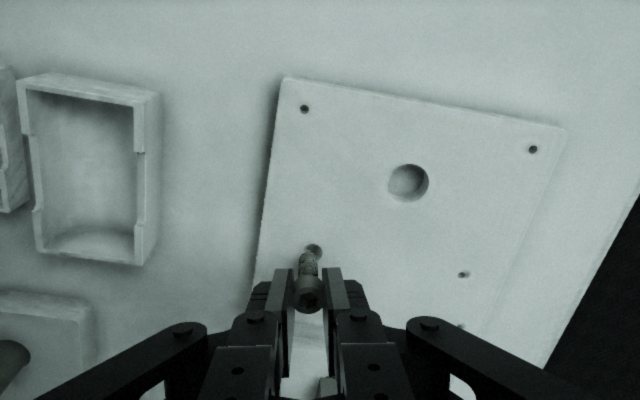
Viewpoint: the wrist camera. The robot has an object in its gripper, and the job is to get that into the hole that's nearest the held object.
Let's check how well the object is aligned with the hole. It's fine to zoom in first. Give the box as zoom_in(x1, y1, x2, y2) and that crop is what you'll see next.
zoom_in(260, 210, 360, 310)
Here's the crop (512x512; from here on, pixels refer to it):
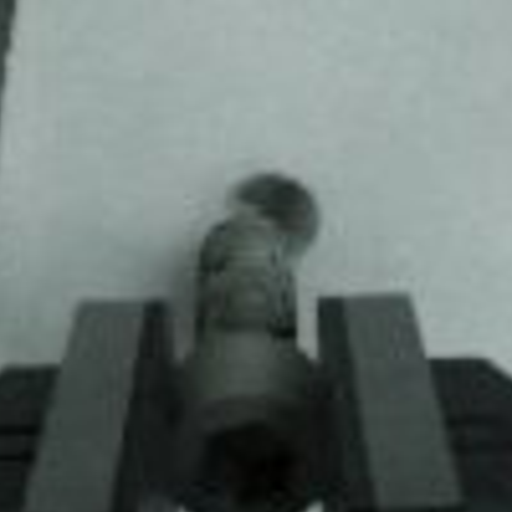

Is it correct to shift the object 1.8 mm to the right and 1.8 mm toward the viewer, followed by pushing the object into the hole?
Yes. It's already straight, so go ahead.

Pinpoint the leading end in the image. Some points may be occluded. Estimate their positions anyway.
(246, 256)

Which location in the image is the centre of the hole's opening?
(267, 221)

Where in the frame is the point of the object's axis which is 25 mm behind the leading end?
(247, 441)

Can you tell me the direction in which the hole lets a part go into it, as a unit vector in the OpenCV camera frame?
[-0.03, -0.42, 0.91]

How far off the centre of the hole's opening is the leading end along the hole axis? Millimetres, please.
2.6 mm

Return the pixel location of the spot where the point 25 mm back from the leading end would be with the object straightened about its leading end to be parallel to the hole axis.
(246, 447)

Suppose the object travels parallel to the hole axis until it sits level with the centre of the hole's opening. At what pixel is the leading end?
(246, 239)
